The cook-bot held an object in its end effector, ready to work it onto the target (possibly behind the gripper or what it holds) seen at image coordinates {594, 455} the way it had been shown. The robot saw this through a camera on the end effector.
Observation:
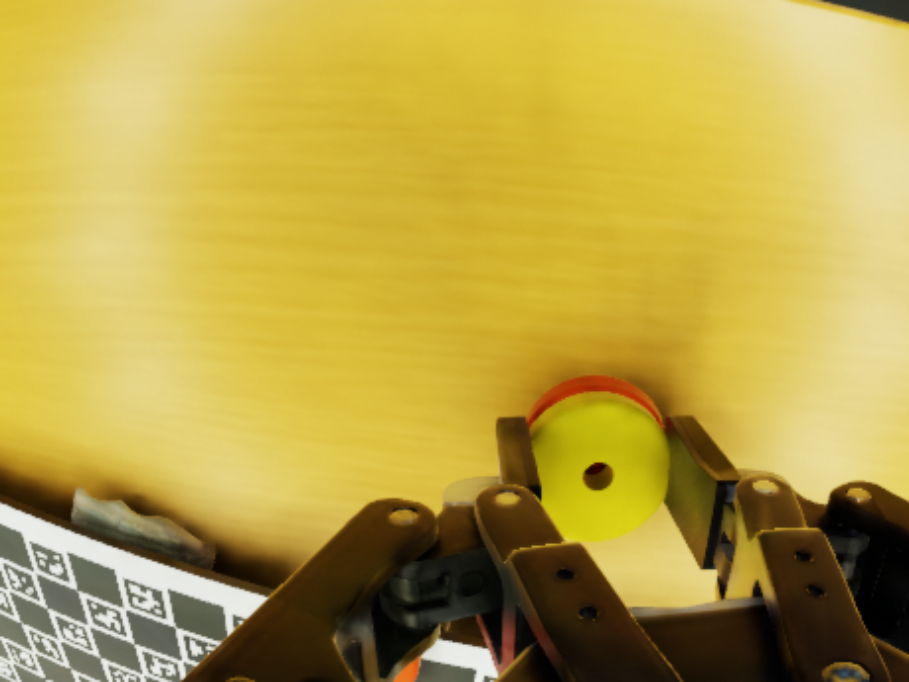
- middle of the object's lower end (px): (592, 461)
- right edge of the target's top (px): (667, 448)
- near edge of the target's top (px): (589, 388)
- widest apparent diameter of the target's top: 146 px
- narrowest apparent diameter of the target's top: 125 px
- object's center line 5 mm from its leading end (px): (595, 469)
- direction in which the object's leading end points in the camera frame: [-0.02, -0.22, 0.98]
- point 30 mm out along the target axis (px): (599, 524)

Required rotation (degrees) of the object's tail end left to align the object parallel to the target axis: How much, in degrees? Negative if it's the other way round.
7.8

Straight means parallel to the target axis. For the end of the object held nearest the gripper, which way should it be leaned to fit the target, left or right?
left

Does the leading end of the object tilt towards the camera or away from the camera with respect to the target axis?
away
